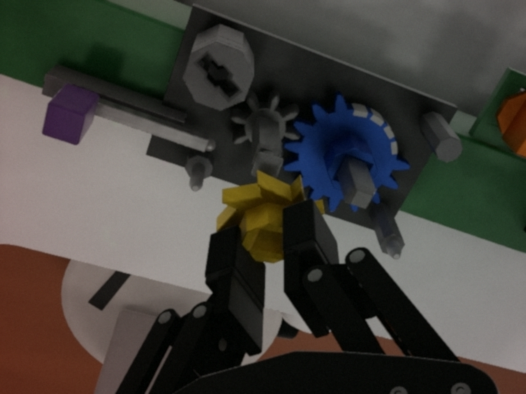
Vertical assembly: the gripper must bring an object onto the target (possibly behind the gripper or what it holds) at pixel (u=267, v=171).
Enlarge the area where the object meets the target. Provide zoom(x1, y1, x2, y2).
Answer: zoom(190, 130, 370, 310)
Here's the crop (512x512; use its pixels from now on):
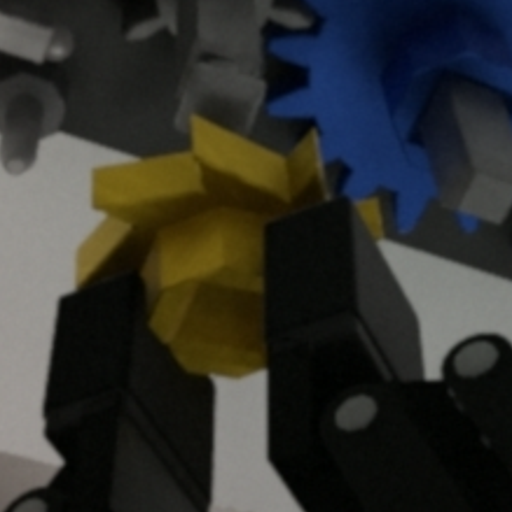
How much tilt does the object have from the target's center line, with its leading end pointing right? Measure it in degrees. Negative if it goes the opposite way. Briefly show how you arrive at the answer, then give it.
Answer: Leading end at [224, 222]
10 mm back along its center line: [229, 295]
If it were straight, that would be at [227, 274]
The difference has a component of 0.8 px right
At about 10.21 px/mm, that's 0.8 / 10.21 = 0.1 mm
Its back end leans asin(0.1 / 10) = 1° that way, so its leading end points left
Final answer: -1
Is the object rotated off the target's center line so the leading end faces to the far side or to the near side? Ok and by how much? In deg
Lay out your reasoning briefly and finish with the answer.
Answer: If it were straight, the object would be seen about 30° from end-on
It's seen about 46° from end-on
Its back end leans 46 - 30 = 16° to the far side, so its leading end points to the near side
Final answer: 16 degrees to the near side
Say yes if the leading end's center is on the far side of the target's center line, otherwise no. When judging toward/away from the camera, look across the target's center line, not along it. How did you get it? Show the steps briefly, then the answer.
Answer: Leading end at [224, 222], target at [220, 119]
Gap along the axis ≈ 14.5 mm
Pushed straight on, it lands at [221, 156]
Its miss has a component of 37.7 px to the far side
Scale that way ≈ 8.05 px/mm
Offset = 37.7 / 8.05 = 4.7 mm
Final answer: Yes
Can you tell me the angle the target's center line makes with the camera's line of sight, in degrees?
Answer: 27
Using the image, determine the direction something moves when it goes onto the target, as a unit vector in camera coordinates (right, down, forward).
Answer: [-0.01, -0.49, 0.87]
